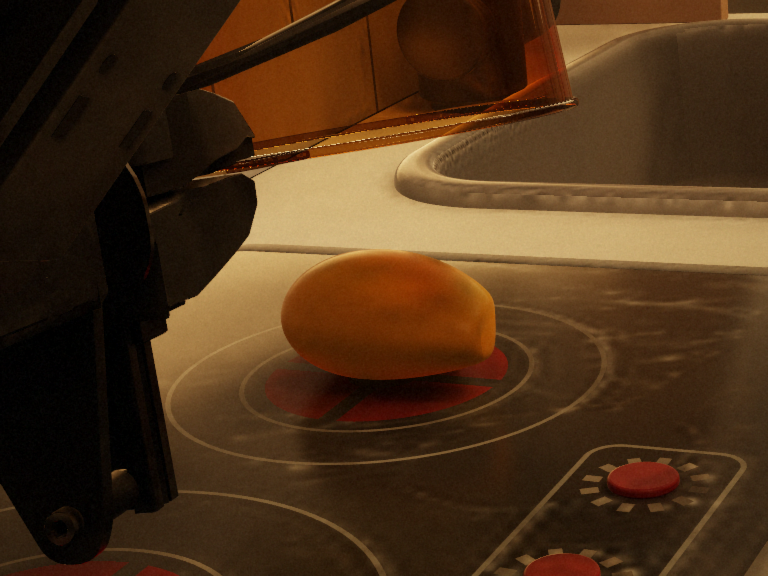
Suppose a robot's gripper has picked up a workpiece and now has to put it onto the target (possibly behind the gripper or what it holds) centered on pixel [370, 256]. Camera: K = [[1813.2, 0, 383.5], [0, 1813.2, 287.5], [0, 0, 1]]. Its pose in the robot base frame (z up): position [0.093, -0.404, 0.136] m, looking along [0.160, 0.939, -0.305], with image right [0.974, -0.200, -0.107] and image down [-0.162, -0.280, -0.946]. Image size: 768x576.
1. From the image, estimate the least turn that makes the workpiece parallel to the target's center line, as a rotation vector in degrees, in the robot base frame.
[11, 1, 0]

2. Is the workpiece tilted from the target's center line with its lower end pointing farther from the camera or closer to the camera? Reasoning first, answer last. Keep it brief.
If it were straight, the workpiece would be seen about 77° from end-on
It's seen about 88° from end-on
Its rear end leans 88 - 77 = 11° farther from the camera, so its lower end points closer to the camera
=> Closer

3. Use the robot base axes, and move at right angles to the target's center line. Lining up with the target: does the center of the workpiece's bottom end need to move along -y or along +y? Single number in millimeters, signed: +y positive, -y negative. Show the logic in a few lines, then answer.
Move right ≈ -1.5 mm, along [0.99, -0.16, 0.00]
Move farther from the camera ≈ 3.6 mm, along [0.16, 0.99, 0.00]
y: -1.5 × -0.16 + 3.6 × 0.99 = 3.8 mm
=> 3.8

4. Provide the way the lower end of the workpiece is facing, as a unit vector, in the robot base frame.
[0.02, -0.19, -0.98]

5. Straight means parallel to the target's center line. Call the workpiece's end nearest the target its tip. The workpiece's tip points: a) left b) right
b

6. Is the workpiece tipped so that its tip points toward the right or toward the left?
Its tip points toward the right.

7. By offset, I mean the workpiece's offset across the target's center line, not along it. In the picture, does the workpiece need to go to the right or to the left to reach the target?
It needs to go to the left.

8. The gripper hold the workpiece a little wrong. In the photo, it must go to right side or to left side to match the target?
Left side

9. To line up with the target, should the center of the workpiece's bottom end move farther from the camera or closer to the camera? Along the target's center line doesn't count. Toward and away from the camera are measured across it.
Farther

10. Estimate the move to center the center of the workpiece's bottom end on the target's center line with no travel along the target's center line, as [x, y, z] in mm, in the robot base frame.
[-0.8, 3.8, 0.0]
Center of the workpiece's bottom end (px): (364, 139)
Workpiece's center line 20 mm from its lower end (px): (347, 38)
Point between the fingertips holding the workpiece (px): (189, 173)
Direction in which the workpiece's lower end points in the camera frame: [0.16, 0.98, 0.12]
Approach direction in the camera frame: [0.11, 0.95, 0.31]

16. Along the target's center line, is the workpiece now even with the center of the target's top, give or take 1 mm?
No
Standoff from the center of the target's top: 25.0 mm
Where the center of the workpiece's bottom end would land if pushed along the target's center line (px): (377, 261)
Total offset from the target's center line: 3.9 mm
